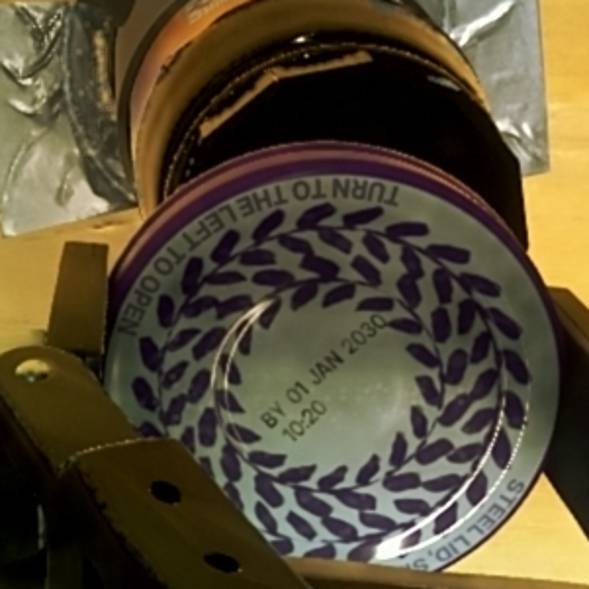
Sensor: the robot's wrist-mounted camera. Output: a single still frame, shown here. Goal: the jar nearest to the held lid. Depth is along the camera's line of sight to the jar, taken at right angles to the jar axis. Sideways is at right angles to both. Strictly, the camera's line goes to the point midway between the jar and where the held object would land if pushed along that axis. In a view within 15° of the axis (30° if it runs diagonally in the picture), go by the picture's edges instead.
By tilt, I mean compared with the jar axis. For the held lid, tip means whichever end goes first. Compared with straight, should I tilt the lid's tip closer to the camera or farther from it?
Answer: Closer to the camera.
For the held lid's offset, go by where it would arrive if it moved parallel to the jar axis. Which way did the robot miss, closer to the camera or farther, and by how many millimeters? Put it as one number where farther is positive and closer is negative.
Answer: +4.4 mm
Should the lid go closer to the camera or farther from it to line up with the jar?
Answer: Closer
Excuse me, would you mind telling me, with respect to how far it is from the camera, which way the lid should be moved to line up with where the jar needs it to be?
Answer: Nearer the camera
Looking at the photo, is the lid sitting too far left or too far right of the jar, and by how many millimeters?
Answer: Too far left, 12.2 mm
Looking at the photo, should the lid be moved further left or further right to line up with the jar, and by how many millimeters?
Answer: Further right, 12.2 mm
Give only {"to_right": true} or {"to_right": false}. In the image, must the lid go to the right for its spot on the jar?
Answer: {"to_right": true}
